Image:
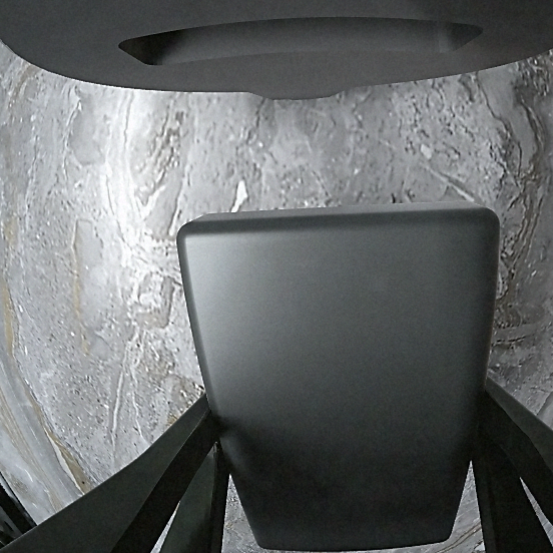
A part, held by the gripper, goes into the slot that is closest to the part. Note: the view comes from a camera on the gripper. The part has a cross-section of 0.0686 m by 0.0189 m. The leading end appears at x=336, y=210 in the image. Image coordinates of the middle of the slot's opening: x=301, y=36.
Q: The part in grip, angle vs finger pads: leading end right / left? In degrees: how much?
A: 0°
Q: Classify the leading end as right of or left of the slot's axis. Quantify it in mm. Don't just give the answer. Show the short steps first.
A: Leading end at x=336, y=210, slot at x=301, y=36
Gap along the axis ≈ 35.1 mm
Pushed straight in, it lands at x=328, y=47
Its miss has a component of 26.8 px right
Scale that way ≈ 4.94 px/mm
Offset = 26.8 / 4.94 = 5.4 mm
So: 5.4 mm right
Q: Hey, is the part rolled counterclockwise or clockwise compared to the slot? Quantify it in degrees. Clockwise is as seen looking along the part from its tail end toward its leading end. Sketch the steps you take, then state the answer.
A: Across its leading end, its midline runs from x=189, y=217 to x=485, y=203
Matched to the slot, that would run from x=183, y=220 to x=479, y=201
So it's rolled about 6° counterclockwise
So: 6° counterclockwise
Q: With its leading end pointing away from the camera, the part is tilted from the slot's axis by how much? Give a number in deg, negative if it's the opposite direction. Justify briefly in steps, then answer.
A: If it were straight, the part would be seen about 98° from end-on
It's seen about 98° from end-on
Its tail end leans 98 - 98 = 0°
So: 0
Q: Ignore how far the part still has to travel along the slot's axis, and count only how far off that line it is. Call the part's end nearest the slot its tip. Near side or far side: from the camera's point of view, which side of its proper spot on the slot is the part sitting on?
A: Far side
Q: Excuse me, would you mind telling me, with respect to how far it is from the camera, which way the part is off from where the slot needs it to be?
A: Too far from the camera
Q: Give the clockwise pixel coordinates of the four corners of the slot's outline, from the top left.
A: x=110, y=43, x=491, y=27, x=451, y=53, x=150, y=67
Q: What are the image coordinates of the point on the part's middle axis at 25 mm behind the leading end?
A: x=342, y=317
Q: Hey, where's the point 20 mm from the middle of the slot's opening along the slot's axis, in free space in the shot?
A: x=305, y=137
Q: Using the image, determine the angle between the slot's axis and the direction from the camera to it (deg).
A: 70
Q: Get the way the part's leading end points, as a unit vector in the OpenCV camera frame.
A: [-0.05, -0.98, -0.17]
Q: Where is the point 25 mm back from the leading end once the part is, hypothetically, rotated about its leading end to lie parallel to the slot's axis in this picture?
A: x=341, y=318
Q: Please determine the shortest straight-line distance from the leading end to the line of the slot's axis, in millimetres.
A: 9.6
